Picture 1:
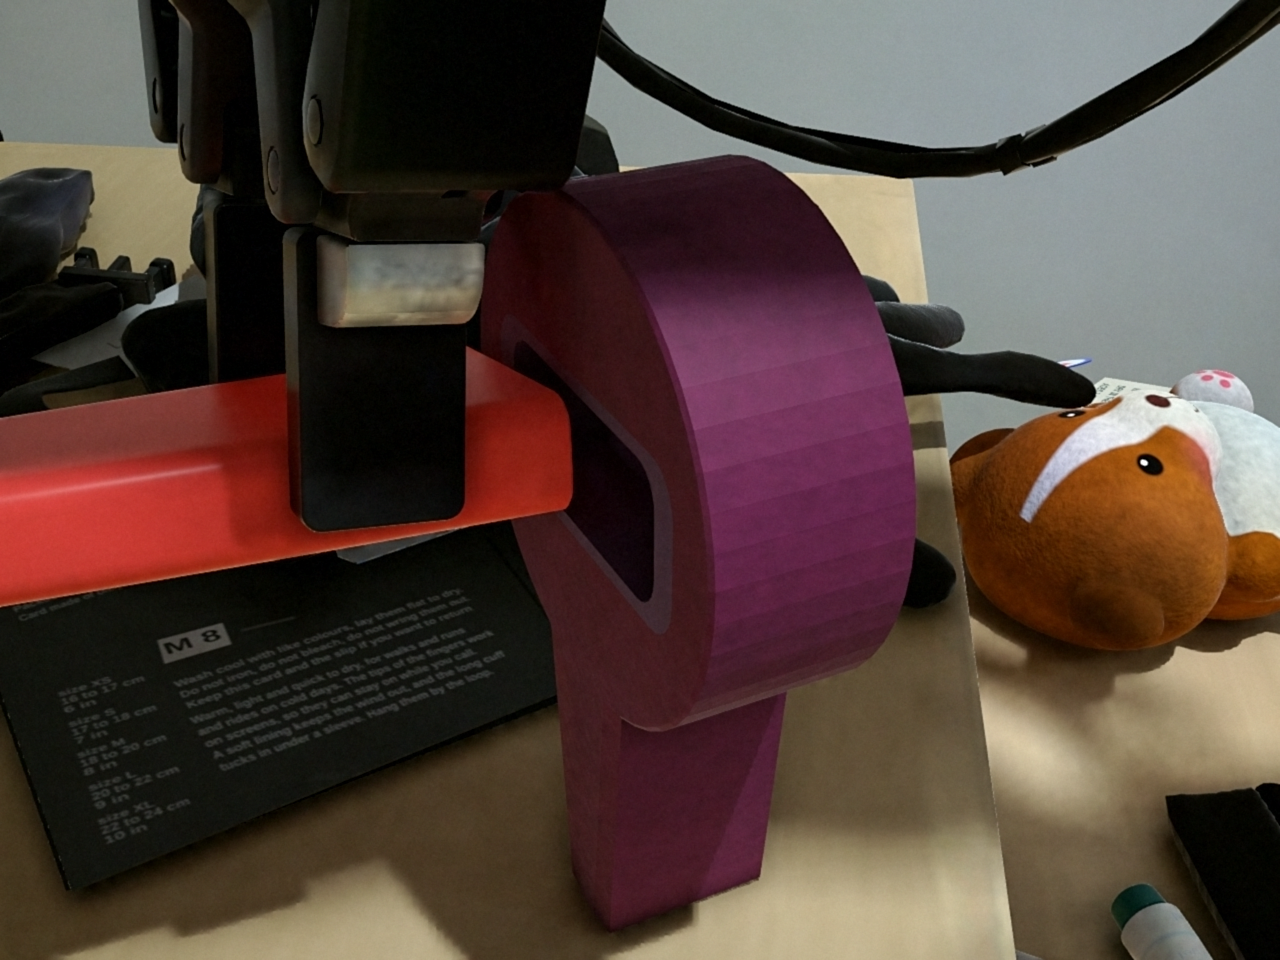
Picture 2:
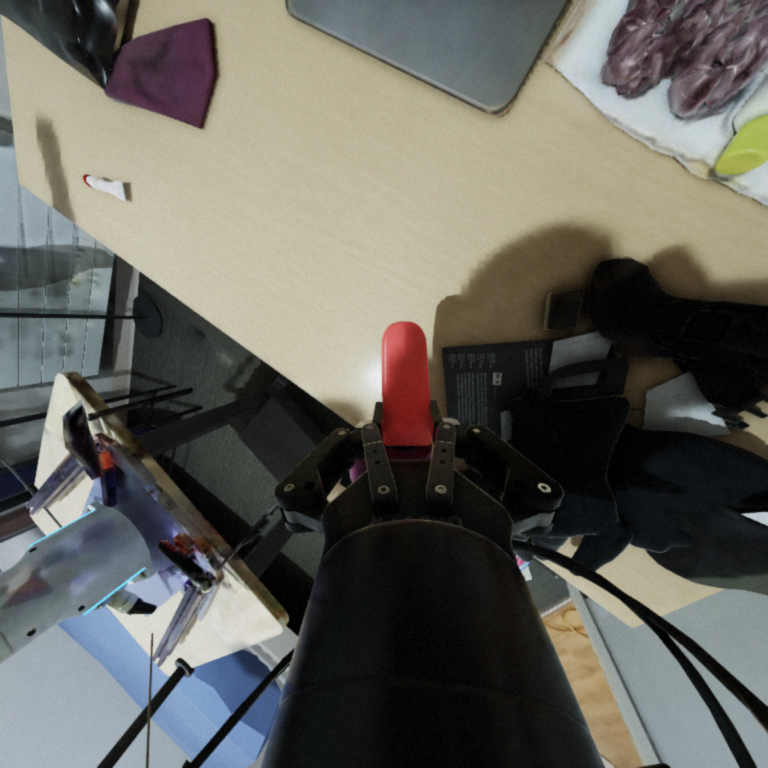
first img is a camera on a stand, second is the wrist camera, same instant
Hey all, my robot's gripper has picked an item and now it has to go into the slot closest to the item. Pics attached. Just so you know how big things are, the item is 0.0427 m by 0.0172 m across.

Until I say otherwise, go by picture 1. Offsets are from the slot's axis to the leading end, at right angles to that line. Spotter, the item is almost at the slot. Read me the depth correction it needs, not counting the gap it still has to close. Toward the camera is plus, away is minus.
+14 mm

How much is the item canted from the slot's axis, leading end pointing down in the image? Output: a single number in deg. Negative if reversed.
3.7

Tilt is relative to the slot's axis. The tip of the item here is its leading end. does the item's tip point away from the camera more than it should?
yes

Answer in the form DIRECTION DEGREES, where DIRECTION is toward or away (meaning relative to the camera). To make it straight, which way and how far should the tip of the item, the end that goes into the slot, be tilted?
toward 2.9

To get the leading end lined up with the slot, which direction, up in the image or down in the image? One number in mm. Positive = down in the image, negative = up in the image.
8

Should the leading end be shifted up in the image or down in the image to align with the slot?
Down

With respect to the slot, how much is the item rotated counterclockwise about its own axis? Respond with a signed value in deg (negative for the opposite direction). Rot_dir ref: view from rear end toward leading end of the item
12.8

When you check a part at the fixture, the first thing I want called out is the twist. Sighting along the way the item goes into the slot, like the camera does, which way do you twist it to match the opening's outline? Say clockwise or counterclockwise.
clockwise
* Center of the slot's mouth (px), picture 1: x=578, y=464
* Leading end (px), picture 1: x=514, y=422
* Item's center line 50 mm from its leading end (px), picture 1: x=172, y=475
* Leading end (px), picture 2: x=407, y=440
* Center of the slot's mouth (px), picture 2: x=389, y=441
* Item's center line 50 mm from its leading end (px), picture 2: x=405, y=389
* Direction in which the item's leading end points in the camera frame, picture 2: [0.06, 0.94, 0.32]
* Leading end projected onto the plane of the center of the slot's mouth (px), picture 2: x=407, y=443
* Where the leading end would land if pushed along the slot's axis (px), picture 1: x=533, y=418

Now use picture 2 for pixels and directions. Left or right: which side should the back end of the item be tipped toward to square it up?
Right

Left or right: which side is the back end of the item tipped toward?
Left
